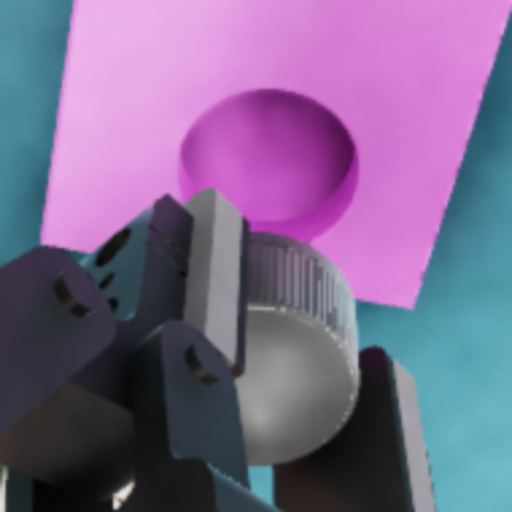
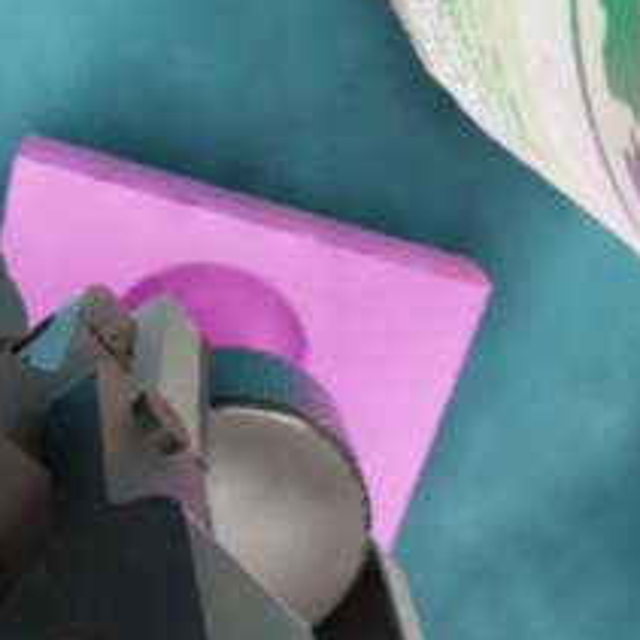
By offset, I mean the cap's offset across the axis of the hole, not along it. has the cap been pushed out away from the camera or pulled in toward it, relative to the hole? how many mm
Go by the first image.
pushed out away from the camera, 2.8 mm
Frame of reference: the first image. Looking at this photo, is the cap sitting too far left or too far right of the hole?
It's sitting too far left.
